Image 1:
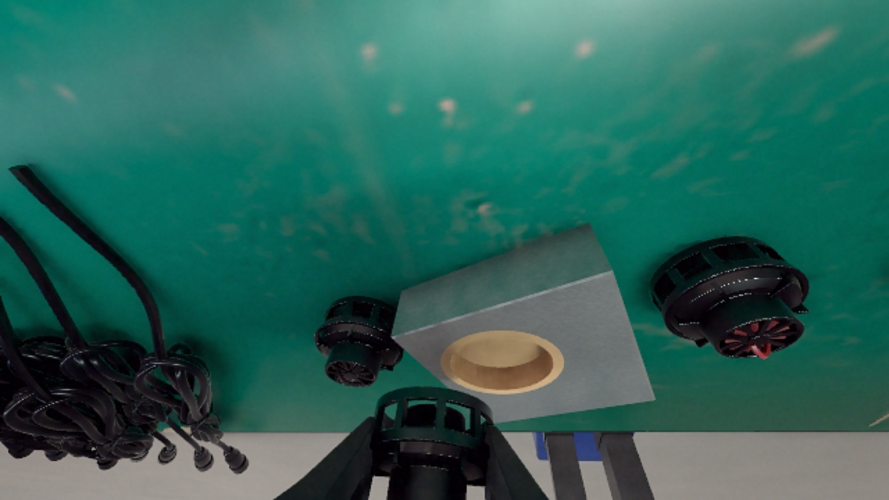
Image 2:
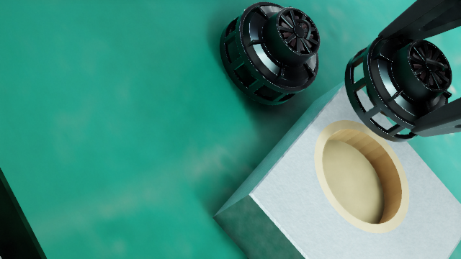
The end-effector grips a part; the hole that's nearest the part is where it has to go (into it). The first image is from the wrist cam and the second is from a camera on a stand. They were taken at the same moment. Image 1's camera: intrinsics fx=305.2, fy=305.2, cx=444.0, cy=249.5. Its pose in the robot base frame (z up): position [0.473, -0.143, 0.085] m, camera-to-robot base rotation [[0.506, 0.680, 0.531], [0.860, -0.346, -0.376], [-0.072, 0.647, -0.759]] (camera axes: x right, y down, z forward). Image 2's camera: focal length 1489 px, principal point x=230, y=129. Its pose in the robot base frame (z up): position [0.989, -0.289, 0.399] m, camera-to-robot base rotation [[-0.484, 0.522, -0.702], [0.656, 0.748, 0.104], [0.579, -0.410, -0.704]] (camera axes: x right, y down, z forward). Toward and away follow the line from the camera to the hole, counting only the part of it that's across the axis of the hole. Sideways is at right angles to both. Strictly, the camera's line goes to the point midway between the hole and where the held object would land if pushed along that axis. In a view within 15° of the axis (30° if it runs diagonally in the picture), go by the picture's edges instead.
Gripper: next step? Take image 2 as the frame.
Shift the part 21 mm down in the image and 11 mm closer to the camera. Then guide it straight in.
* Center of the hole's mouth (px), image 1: x=500, y=366
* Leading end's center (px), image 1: x=434, y=412
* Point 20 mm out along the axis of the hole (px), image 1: x=504, y=421
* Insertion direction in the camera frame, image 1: [0.07, -0.65, 0.76]
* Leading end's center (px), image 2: x=384, y=95
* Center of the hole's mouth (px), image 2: x=362, y=175
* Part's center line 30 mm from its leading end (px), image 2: x=437, y=60
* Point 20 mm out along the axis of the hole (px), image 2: x=397, y=154
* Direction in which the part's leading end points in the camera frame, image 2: [-0.57, 0.41, 0.71]
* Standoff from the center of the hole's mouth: 21 mm
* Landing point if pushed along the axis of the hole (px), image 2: x=349, y=118
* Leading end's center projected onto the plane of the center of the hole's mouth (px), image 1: x=439, y=356
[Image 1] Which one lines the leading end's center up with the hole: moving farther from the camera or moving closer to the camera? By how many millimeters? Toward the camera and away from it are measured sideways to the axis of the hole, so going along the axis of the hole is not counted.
Farther, 6 mm
